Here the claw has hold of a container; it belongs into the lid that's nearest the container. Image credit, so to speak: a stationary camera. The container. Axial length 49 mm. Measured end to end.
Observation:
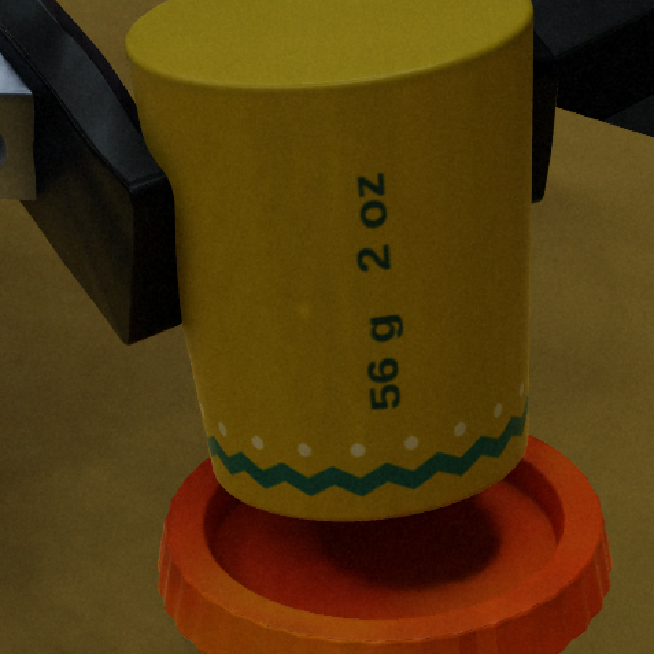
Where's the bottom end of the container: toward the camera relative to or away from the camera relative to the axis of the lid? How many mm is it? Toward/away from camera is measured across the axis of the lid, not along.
2.2 mm away

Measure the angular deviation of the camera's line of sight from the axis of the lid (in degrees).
57.5

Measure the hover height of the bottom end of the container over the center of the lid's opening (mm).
6.9

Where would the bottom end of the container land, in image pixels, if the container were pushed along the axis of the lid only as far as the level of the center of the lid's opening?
[372, 505]

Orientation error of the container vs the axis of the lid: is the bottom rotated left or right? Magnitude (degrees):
3.8° right

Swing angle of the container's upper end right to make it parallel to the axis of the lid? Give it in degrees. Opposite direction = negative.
3.8

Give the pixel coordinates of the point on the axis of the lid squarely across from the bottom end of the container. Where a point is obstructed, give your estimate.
[382, 462]

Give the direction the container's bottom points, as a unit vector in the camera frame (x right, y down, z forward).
[0.08, 0.90, 0.42]

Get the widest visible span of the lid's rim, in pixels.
356

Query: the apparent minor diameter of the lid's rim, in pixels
191

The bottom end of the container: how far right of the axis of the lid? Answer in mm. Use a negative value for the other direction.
-1.3

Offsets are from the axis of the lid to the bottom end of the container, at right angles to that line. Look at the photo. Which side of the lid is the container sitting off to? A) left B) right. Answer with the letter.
A

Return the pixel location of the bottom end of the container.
[370, 451]

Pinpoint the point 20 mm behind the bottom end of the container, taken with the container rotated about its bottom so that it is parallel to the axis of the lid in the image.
[366, 289]

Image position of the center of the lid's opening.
[384, 516]

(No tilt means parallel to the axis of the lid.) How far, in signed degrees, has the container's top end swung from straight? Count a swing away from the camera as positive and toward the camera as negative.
+6.1°

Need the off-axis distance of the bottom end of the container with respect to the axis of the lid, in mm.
2.6
